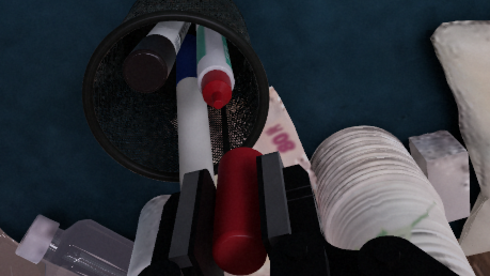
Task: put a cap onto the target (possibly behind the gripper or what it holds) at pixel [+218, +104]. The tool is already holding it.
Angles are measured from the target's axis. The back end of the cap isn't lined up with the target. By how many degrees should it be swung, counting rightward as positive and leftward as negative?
+5°

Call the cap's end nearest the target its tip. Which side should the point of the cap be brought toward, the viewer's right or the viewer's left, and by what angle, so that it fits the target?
The viewer's left, 5°

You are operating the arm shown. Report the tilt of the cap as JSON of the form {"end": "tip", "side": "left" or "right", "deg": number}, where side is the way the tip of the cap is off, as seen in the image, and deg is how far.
{"end": "tip", "side": "right", "deg": 5}

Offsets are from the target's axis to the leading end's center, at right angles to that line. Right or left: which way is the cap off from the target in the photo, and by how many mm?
Right, 7.7 mm

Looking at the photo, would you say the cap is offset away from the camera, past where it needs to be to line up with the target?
Yes

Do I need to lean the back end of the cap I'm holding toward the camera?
No.
